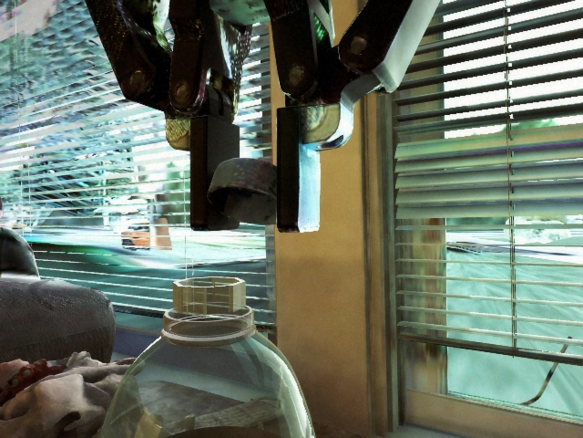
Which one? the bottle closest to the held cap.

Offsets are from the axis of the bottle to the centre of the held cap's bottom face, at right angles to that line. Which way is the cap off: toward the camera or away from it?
Away from the camera, 6.0 mm.
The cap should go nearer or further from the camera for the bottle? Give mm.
Nearer, 6.0 mm.
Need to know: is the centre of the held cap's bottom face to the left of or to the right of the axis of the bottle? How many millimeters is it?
12.0 mm right
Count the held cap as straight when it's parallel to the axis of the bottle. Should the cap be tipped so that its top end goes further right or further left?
left
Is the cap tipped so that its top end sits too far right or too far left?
right
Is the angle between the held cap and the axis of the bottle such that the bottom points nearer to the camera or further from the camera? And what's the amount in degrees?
24° nearer
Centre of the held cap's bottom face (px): [248, 207]
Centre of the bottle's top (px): [209, 281]
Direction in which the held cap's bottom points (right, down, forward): [-0.17, 0.89, -0.42]
